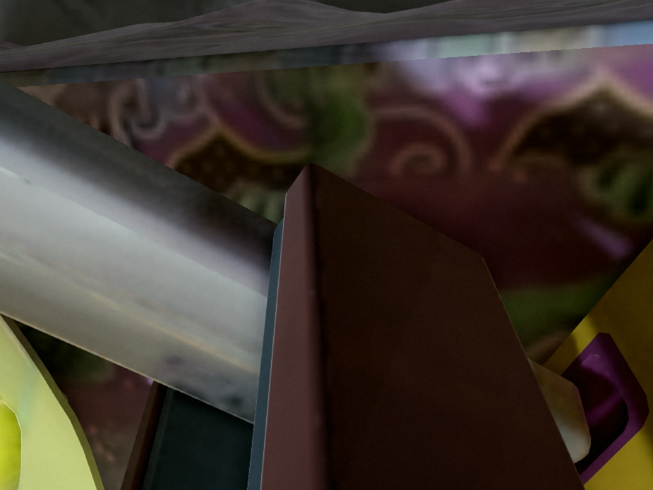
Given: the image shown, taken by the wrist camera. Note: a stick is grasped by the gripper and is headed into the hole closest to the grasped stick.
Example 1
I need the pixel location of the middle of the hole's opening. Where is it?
(553, 445)
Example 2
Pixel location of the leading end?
(532, 458)
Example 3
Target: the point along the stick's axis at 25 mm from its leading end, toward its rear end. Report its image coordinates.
(348, 366)
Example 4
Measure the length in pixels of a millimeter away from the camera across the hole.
5.9
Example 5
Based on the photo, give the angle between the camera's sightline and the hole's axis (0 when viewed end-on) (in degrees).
52.4
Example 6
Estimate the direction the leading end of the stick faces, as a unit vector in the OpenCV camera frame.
[0.85, 0.47, 0.25]
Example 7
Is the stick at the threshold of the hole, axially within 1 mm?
Yes
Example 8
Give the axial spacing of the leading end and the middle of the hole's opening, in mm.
1
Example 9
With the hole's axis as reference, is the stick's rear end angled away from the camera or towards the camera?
Towards
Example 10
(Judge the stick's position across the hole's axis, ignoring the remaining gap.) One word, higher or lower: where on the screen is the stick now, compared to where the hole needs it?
lower
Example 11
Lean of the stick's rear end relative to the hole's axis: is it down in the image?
No
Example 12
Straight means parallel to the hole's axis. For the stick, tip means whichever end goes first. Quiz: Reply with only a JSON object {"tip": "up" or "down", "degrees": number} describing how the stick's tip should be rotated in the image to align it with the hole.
{"tip": "up", "degrees": 5.8}
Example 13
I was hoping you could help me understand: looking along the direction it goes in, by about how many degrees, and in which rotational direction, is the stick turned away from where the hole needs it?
8.9° clockwise
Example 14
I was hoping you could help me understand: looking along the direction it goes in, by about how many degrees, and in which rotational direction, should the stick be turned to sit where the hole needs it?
8.9° counterclockwise
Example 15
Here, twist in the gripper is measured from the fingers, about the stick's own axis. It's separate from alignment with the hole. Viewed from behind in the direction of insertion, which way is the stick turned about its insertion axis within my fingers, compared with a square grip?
Clockwise
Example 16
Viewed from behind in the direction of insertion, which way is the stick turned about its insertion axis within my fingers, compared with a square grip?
Clockwise
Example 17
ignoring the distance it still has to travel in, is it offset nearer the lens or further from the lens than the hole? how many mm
further from the lens, 2 mm
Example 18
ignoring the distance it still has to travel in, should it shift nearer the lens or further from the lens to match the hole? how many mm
nearer the lens, 2 mm
